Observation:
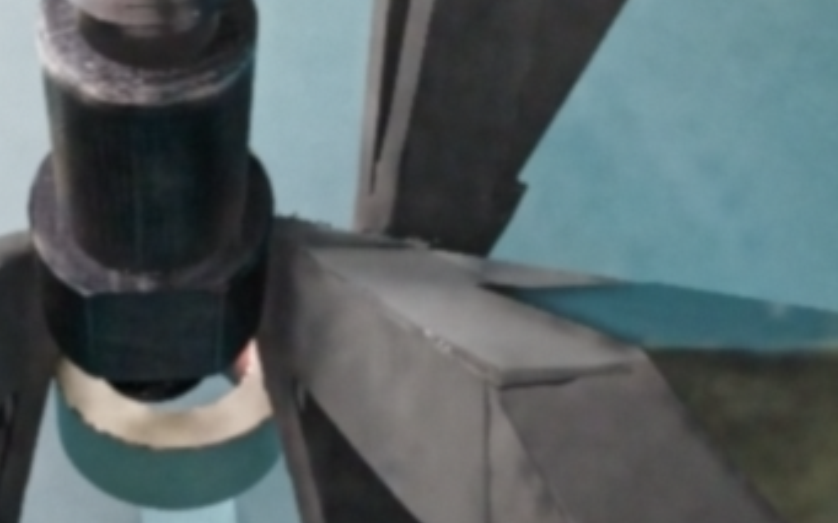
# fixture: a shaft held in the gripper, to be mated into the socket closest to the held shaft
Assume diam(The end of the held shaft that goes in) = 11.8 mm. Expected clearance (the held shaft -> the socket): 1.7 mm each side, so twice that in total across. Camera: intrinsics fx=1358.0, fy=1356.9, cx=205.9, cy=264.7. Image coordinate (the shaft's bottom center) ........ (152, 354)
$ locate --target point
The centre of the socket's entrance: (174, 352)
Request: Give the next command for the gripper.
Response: Tilt the shaft's rear end 14 deg away from the camera, pivoting on its bottom. Move the shaft 2.2 mm right and 4.2 mm away from the camera. Then slide it straight in.
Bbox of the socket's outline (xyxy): [99, 297, 249, 410]
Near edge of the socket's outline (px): (174, 410)
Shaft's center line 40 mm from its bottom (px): (146, 94)
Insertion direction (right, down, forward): [-0.03, 0.71, 0.70]
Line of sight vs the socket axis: 42 deg
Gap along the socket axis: 4.3 mm
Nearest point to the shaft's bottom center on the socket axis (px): (175, 323)
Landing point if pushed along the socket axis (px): (152, 383)
